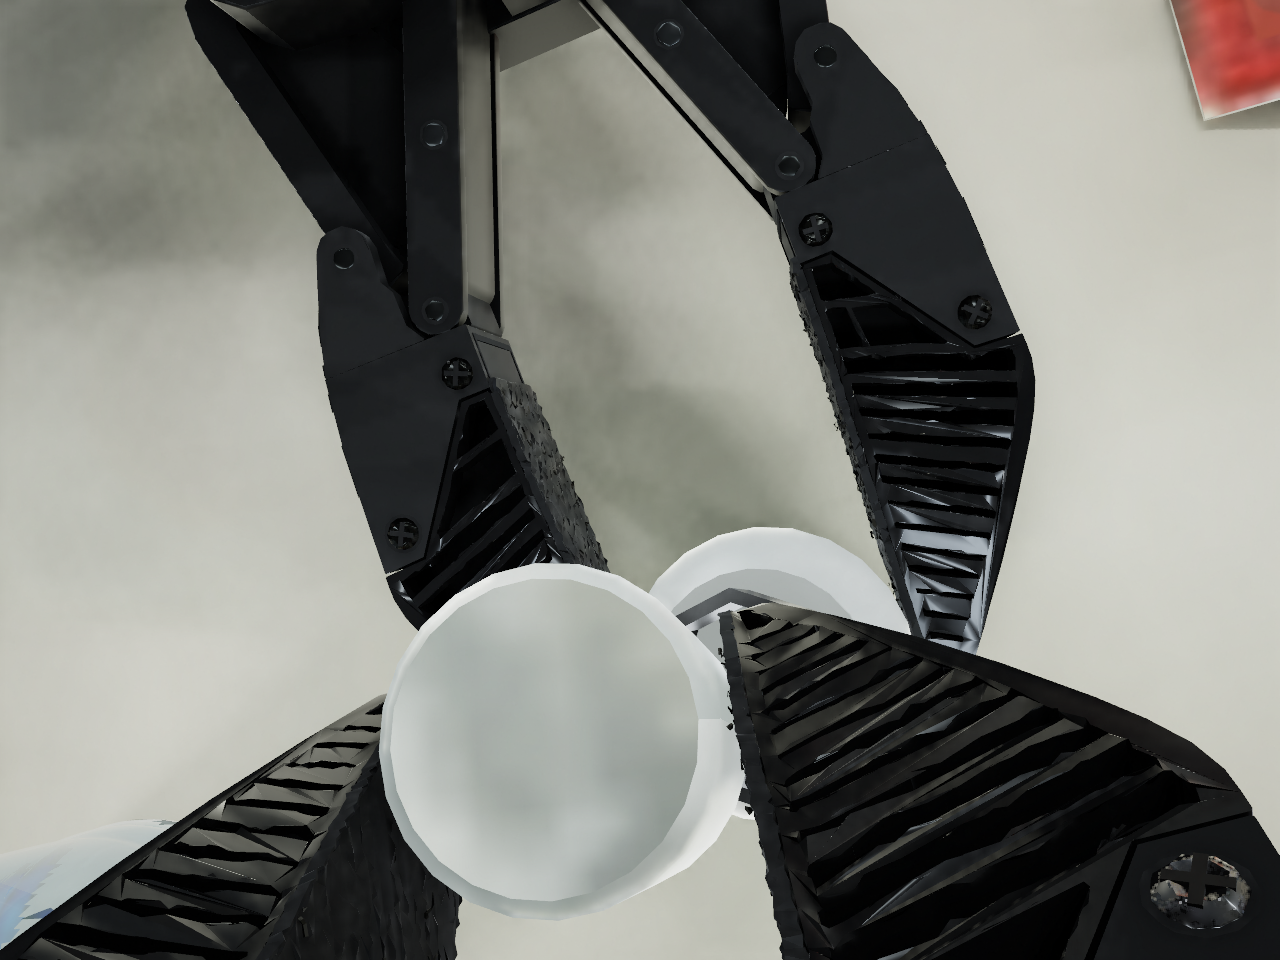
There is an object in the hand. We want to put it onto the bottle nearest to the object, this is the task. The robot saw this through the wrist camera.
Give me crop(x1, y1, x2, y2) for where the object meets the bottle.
crop(290, 310, 940, 960)
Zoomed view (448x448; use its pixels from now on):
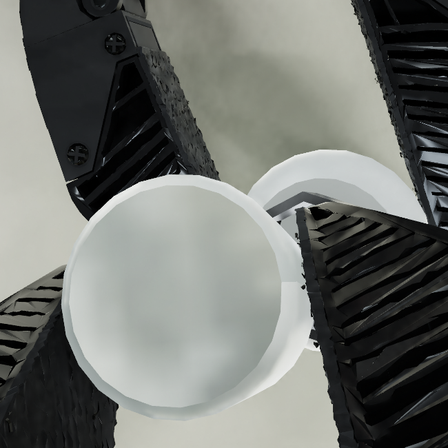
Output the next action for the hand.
Tilt the object's back end 8 degrees down in the image, pivoting on its leading end. Shift the object 11.8 mm right and 4.4 mm up in the image. Then slide it straight on.
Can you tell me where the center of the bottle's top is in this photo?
(309, 265)
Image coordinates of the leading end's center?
(218, 300)
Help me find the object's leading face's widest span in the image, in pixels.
198 px
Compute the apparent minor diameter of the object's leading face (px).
189 px
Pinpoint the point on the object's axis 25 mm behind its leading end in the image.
(176, 293)
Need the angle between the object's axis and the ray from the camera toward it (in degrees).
11 degrees
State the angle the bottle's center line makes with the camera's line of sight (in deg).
7 degrees
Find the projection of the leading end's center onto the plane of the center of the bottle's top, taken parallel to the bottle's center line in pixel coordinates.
(230, 293)
